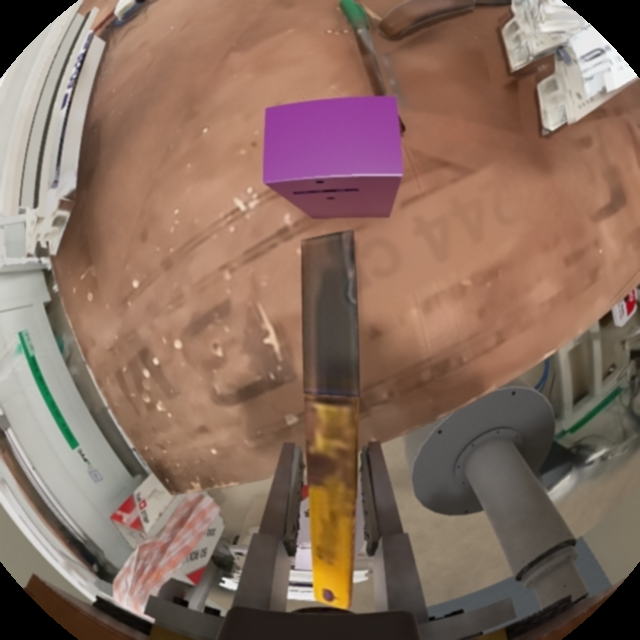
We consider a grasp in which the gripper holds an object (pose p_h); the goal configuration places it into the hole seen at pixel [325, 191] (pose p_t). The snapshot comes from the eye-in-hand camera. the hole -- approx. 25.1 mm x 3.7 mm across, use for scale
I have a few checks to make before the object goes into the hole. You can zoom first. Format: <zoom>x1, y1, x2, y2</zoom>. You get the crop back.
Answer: <zoom>150, 170, 470, 490</zoom>
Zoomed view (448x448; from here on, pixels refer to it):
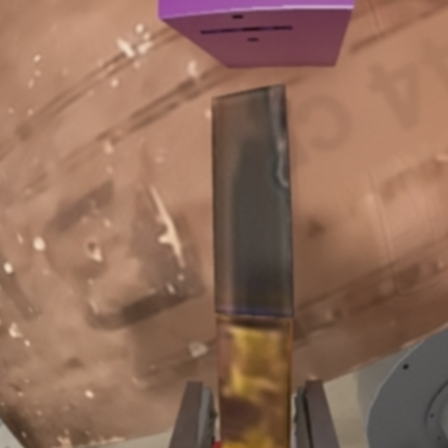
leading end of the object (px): [247, 90]
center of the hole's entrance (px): [246, 29]
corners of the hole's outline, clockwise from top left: [198, 31], [292, 25], [293, 29], [202, 34]
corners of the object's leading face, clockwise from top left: [211, 97], [282, 82], [284, 84], [214, 98]
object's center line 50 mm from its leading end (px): [251, 269]
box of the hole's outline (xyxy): [198, 25, 293, 34]
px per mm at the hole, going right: 3.8
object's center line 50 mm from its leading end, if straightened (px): [248, 259]
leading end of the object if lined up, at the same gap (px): [246, 87]
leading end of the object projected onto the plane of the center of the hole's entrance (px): [246, 37]
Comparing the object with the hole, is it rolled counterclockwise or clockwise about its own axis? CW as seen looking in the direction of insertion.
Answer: counterclockwise
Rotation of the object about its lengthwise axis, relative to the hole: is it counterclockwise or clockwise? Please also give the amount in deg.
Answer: counterclockwise, 16 degrees
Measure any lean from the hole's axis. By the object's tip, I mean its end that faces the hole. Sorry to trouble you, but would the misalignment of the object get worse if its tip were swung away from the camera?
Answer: Yes
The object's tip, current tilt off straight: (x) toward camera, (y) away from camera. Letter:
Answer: y
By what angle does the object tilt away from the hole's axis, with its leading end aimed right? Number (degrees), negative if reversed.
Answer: -1
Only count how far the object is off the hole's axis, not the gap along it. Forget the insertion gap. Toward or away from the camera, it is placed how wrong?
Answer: Too far away from the camera
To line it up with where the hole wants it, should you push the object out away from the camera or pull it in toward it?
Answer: Pull in
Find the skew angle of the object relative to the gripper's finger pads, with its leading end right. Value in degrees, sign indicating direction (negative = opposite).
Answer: 0
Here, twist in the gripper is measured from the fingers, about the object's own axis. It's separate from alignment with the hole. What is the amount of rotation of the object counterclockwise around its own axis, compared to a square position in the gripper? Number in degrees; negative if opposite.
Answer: 24
